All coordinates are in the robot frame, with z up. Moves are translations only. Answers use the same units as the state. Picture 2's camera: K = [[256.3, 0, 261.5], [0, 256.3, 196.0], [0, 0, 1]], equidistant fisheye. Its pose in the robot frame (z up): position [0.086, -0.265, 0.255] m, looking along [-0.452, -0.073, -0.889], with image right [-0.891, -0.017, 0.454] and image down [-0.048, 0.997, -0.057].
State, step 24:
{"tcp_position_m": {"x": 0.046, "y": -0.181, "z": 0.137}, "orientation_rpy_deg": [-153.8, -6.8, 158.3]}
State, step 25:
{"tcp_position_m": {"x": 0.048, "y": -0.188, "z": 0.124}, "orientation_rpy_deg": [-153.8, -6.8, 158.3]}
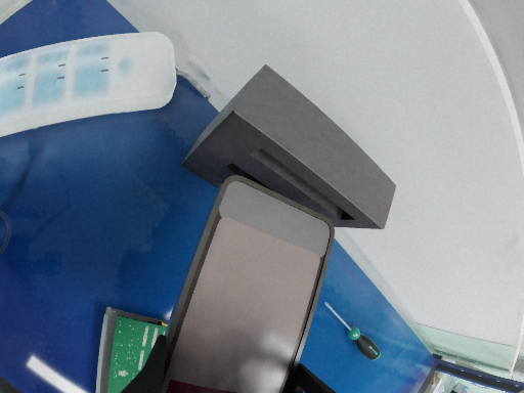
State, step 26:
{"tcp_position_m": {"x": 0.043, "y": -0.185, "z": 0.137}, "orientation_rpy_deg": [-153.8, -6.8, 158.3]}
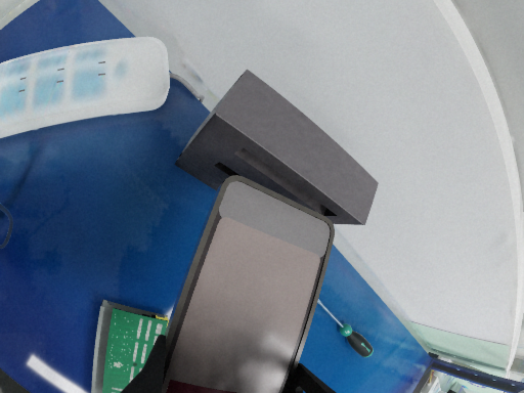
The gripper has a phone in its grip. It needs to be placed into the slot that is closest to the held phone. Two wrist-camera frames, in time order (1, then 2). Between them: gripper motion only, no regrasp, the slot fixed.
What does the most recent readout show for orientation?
[-153.8, -6.8, 158.3]

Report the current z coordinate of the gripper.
0.137
